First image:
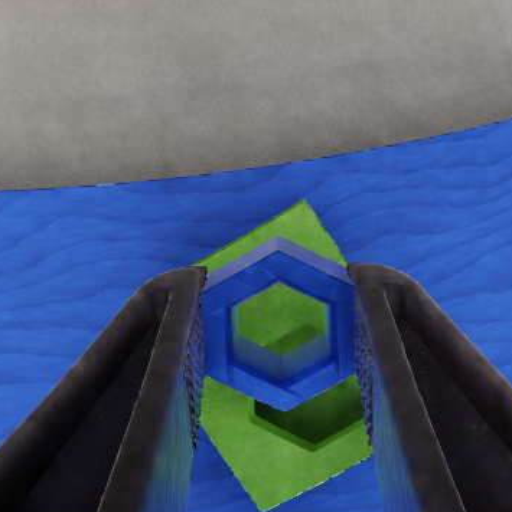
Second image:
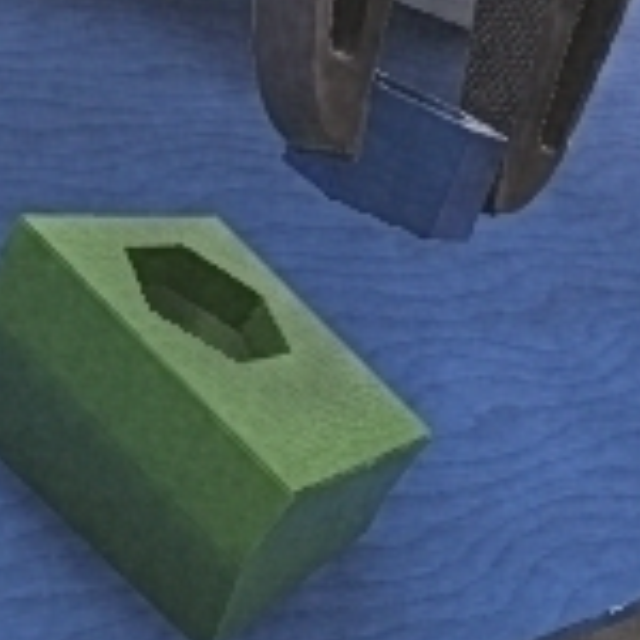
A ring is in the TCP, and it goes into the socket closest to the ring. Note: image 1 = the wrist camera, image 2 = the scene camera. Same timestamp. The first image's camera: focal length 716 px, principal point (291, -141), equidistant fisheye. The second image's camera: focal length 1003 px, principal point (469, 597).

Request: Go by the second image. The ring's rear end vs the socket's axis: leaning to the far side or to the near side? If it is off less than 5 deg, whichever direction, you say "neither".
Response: Far side
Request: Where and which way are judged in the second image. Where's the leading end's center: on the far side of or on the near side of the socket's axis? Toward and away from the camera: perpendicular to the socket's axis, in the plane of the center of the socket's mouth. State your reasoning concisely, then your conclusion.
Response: Leading end at (376, 202), socket at (210, 301)
Gap along the axis ≈ 28.5 mm
Pushed straight in, it lands at (255, 384)
Its miss has a component of 43.3 px to the near side
Scale that way ≈ 3.48 px/mm
Offset = 43.3 / 3.48 = 12.4 mm
Answer: Near side
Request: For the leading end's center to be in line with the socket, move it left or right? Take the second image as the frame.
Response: Left
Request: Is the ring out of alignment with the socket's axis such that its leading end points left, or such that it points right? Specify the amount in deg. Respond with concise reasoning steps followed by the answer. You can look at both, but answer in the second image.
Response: Leading end at (376, 202)
10 mm back along its center line: (409, 114)
If it were straight, that would be at (427, 127)
The difference has a component of 21.3 px left
At about 9.54 px/mm, that's 21.3 / 9.54 = 2.2 mm
Its rear end leans asin(2.2 / 10) = 13° that way, so its leading end points right
Answer: Right, 13 deg
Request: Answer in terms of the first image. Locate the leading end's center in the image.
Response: (280, 310)
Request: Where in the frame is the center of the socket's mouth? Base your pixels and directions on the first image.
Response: (309, 388)
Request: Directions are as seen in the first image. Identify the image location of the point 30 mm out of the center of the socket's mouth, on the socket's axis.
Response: (293, 417)
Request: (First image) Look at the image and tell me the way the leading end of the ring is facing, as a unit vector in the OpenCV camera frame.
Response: [-0.02, 0.35, 0.94]
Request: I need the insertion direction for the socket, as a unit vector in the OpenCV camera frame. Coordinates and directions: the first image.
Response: [0.10, 0.56, 0.82]
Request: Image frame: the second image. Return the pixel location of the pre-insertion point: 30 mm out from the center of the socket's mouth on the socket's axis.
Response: (326, 109)
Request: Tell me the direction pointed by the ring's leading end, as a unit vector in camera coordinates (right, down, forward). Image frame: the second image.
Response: [-0.40, 0.80, 0.45]
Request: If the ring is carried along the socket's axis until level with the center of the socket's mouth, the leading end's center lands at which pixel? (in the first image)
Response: (298, 304)
